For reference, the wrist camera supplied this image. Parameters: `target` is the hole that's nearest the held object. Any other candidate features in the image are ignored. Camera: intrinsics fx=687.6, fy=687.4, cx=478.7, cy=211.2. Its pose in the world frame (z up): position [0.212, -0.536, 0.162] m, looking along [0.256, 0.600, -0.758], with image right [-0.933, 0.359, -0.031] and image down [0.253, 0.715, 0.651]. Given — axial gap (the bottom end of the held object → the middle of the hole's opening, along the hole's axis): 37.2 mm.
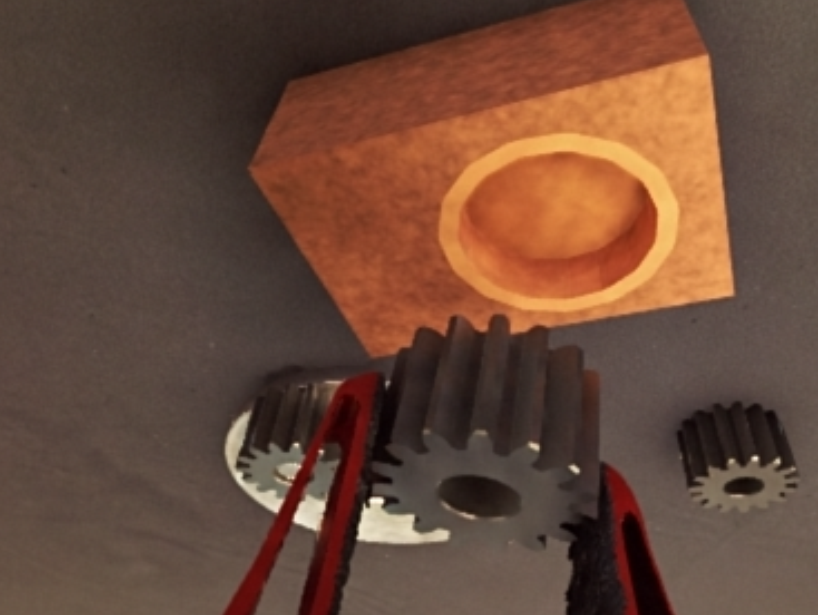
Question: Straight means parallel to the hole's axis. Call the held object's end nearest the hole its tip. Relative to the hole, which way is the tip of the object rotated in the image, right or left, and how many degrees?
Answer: Right, 7 degrees
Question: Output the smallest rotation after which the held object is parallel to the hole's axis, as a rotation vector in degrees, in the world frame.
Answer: [-3, -6, 0]
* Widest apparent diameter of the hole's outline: 201 px
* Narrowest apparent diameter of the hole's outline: 148 px
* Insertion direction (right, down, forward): [0.03, -0.65, 0.76]
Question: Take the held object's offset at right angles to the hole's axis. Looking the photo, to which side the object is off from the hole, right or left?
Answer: Left
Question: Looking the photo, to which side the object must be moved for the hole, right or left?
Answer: Right
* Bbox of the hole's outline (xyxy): [457, 150, 658, 299]
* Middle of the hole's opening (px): (557, 232)
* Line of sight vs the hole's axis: 43°
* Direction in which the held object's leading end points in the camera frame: [0.15, -0.64, 0.76]
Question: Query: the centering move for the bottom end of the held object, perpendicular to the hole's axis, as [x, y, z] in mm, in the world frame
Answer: [-15.8, -2.5, 0.0]
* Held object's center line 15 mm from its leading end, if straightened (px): (495, 447)
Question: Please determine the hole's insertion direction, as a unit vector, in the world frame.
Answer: [0.00, 0.00, -1.00]
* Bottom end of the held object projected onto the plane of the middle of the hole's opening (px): (498, 255)
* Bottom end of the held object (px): (496, 381)
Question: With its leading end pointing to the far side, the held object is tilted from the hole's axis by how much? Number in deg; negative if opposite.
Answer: 1
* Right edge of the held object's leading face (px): (601, 389)
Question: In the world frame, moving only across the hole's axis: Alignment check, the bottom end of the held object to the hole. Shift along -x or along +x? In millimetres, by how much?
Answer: 15.8 mm -x
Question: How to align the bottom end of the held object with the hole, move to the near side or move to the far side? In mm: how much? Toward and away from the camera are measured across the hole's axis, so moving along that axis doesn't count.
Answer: 7.0 mm to the near side
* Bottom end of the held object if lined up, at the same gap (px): (567, 359)
